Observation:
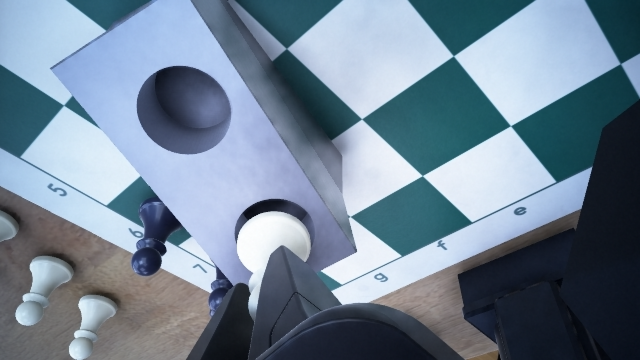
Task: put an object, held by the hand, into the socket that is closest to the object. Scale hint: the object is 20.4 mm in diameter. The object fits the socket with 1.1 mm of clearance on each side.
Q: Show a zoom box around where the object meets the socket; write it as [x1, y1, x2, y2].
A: [190, 140, 350, 300]
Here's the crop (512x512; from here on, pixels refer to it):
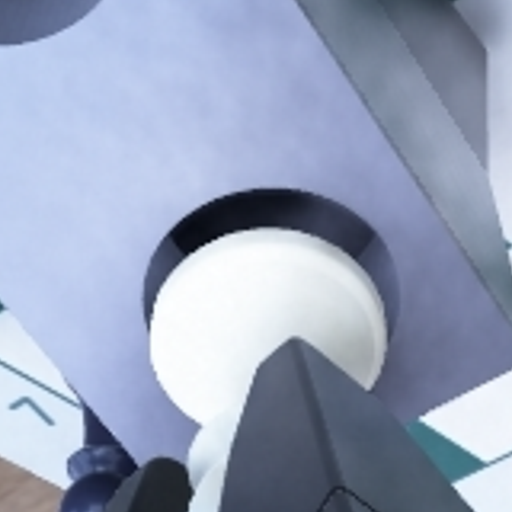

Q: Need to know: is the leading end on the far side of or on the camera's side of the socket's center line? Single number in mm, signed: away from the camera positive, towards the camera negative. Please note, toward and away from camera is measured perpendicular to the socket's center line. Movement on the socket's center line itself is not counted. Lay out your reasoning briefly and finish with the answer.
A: Leading end at (269, 324), socket at (272, 300)
Gap along the axis ≈ 0.1 mm
Pushed straight in, it lands at (269, 323)
Its miss has a component of 22.5 px away from the camera
Scale that way ≈ 9.56 px/mm
Offset = 22.5 / 9.56 = 2.4 mm
Answer: 2.4

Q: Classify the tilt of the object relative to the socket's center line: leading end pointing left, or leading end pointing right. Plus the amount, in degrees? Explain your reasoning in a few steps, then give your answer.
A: Leading end at (269, 324)
10 mm back along its center line: (268, 390)
If it were straight, that would be at (268, 391)
The difference has a component of 0.0 px right
At about 12.14 px/mm, that's 0.0 / 12.14 = 0.0 mm
Its back end leans asin(0.0 / 10) = 0° that way
Answer: 0°

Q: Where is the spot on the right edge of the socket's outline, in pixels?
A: (400, 300)

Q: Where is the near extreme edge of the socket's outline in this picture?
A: (273, 187)

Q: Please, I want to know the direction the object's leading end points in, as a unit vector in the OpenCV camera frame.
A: [-0.08, -0.44, 0.90]
